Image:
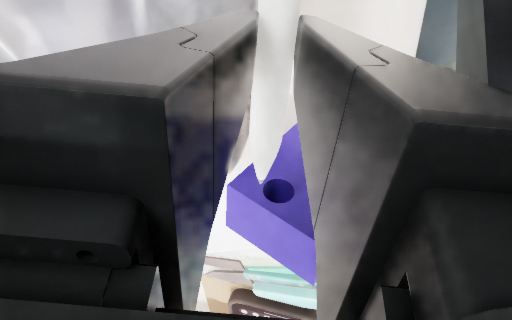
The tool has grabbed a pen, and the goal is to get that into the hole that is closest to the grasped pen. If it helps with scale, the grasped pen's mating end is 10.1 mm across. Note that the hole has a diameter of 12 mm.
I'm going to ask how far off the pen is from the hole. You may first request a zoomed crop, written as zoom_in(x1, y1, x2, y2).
zoom_in(160, 90, 360, 290)
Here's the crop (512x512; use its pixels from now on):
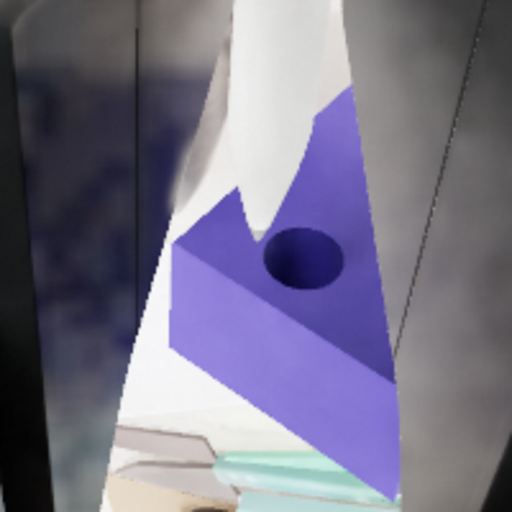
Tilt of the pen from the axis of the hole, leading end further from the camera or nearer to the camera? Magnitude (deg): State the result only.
0°
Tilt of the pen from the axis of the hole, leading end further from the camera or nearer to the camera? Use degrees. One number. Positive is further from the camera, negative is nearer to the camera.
0
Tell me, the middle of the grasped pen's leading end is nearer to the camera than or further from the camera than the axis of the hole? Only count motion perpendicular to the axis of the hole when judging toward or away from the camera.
Nearer
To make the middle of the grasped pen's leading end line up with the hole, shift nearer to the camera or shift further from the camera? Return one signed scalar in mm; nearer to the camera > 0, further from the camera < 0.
-10
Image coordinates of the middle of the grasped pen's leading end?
(257, 239)
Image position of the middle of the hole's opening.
(303, 258)
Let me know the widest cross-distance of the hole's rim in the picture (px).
81 px
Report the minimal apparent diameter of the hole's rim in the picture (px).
61 px
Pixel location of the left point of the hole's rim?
(262, 252)
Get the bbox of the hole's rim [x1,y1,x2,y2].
[263, 227, 344, 289]
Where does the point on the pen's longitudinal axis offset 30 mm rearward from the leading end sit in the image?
(275, 68)
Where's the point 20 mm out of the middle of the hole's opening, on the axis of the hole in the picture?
(317, 162)
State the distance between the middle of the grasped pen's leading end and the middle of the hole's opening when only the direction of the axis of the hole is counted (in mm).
14 mm
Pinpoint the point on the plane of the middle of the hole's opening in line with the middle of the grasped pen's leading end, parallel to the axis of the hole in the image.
(251, 304)
